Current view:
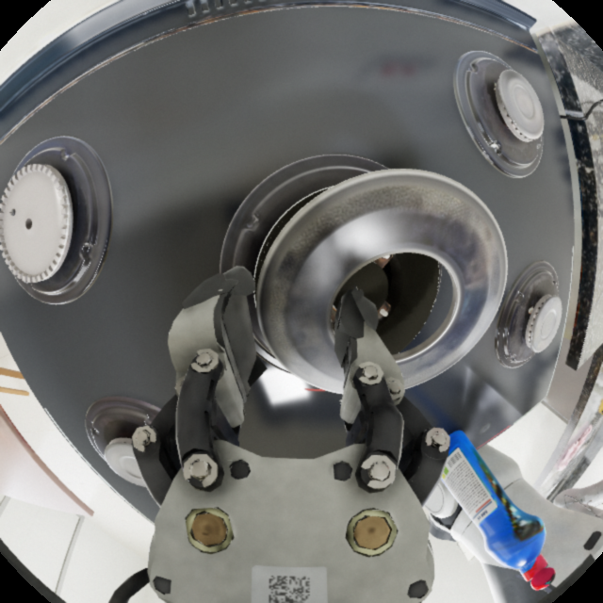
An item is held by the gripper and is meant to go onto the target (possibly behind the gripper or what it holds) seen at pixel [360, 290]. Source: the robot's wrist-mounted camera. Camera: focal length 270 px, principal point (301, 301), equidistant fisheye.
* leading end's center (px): (394, 309)
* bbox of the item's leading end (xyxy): [256, 168, 505, 392]

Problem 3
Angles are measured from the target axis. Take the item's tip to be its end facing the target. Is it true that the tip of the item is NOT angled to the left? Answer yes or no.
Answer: yes

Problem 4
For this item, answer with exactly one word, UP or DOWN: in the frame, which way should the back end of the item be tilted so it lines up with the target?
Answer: UP

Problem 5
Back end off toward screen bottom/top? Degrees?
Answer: Toward screen bottom, 16°

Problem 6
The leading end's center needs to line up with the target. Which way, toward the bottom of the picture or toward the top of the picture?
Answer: down
